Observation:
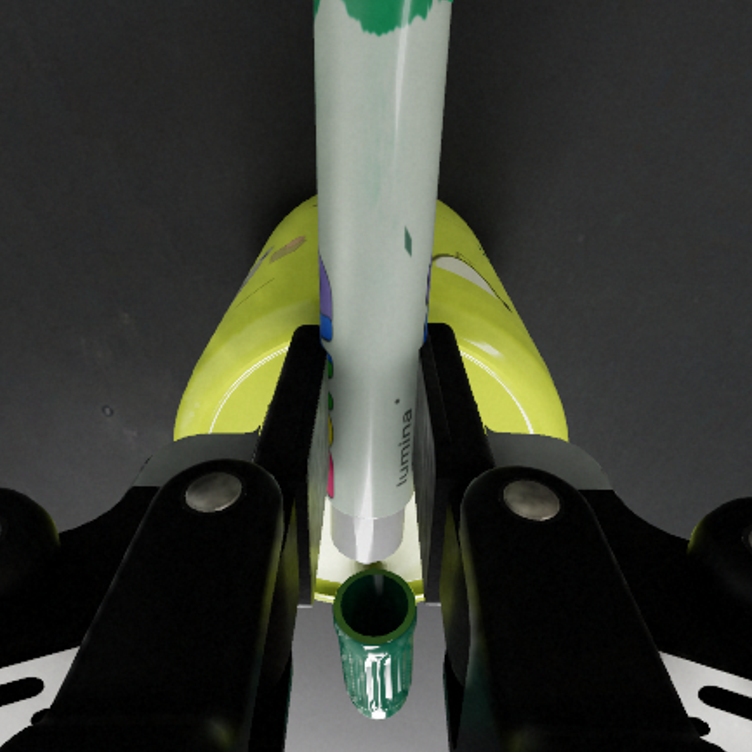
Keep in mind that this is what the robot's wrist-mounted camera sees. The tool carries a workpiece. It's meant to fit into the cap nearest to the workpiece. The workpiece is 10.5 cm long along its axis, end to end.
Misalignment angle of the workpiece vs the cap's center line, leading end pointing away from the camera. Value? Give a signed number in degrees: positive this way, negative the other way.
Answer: 0
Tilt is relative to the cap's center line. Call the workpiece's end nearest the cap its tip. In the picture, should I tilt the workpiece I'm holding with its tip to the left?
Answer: No
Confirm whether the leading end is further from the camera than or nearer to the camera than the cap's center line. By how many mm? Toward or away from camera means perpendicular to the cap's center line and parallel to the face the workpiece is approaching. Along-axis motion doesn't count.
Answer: nearer, 6.3 mm
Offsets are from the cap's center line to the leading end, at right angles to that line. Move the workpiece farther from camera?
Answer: Yes
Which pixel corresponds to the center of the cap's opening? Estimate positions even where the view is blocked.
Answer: [374, 603]
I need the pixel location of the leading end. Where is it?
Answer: [365, 560]
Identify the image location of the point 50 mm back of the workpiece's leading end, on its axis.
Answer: [372, 327]
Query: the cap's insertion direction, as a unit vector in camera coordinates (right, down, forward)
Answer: [0.04, 0.90, 0.44]
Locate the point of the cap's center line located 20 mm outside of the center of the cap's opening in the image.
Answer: [371, 538]
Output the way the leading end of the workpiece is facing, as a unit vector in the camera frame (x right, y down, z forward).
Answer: [-0.02, 0.90, 0.43]
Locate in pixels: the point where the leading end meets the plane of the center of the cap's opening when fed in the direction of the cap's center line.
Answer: [370, 631]
